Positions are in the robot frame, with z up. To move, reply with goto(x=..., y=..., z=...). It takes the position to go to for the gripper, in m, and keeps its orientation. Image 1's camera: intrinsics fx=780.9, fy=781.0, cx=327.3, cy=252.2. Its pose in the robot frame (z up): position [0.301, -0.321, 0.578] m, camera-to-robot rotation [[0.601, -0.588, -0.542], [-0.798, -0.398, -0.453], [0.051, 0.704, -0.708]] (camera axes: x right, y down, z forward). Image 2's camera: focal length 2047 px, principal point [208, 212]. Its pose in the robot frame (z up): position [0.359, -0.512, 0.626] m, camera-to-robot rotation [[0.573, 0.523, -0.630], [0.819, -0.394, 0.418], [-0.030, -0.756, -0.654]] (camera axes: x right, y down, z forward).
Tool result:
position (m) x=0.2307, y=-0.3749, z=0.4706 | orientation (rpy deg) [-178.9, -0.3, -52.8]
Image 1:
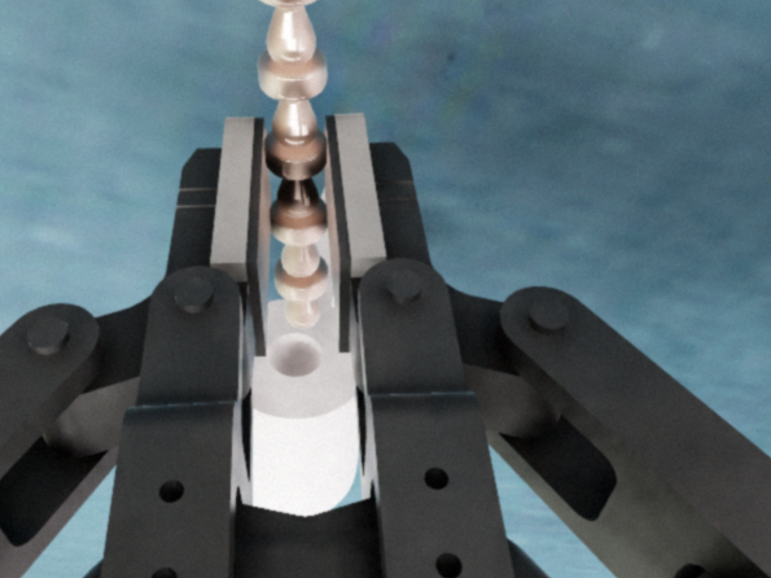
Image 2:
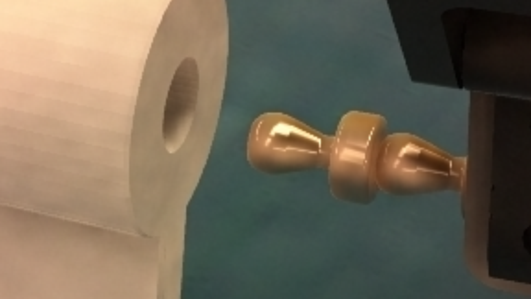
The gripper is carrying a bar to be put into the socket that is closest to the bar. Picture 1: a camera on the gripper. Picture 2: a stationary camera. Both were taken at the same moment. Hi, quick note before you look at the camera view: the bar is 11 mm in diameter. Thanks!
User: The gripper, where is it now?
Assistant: x=0.2307, y=-0.3749, z=0.4706
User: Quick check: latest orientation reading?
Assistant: [-178.9, -0.3, -52.8]
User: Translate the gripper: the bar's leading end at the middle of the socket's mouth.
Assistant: goto(x=0.2217, y=-0.3792, z=0.4725)
